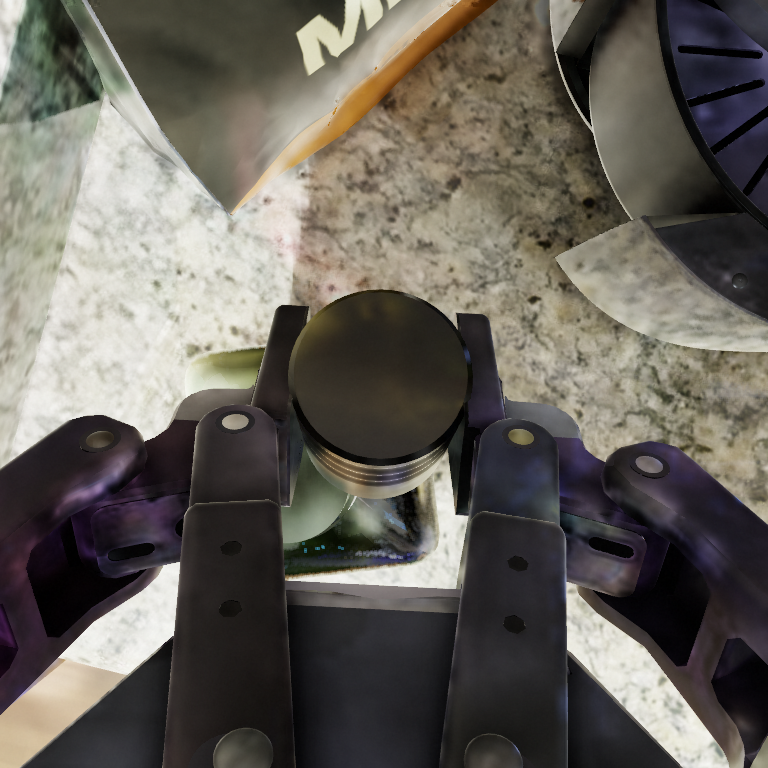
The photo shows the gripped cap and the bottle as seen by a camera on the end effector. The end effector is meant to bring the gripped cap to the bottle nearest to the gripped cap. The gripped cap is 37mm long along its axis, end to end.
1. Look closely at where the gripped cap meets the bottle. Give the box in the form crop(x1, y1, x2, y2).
crop(180, 180, 650, 650)
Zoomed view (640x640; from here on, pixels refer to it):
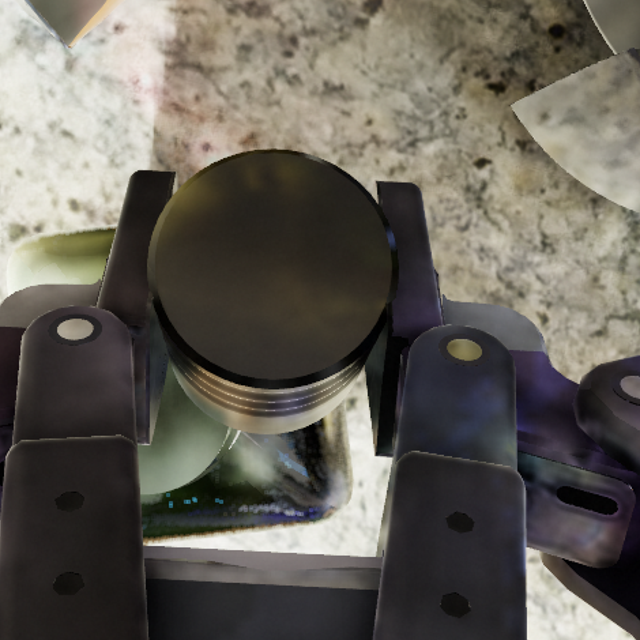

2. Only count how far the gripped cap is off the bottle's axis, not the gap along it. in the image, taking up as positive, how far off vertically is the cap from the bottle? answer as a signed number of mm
+12 mm

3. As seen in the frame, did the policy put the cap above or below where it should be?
Above

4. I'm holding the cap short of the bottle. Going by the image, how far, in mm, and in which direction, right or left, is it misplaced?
19 mm, right

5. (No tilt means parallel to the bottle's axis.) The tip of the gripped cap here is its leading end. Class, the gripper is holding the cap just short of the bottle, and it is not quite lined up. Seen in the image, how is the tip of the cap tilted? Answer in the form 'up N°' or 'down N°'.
down 15°

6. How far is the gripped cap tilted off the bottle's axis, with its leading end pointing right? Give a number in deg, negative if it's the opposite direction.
-2

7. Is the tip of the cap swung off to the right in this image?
No.
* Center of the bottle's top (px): [144, 407]
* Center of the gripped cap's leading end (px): [267, 334]
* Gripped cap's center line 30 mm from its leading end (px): [272, 279]
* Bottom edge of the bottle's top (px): [144, 495]
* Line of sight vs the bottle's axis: 9°
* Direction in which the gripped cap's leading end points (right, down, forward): [-0.03, 0.29, 0.96]

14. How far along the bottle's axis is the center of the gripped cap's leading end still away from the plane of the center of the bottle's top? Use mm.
Hard to tell when looking along the axis: about 2 to 21 mm. A look from the side would settle it.
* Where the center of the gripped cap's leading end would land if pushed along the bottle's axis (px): [267, 333]
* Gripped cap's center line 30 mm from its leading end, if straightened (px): [265, 342]
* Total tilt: 15°
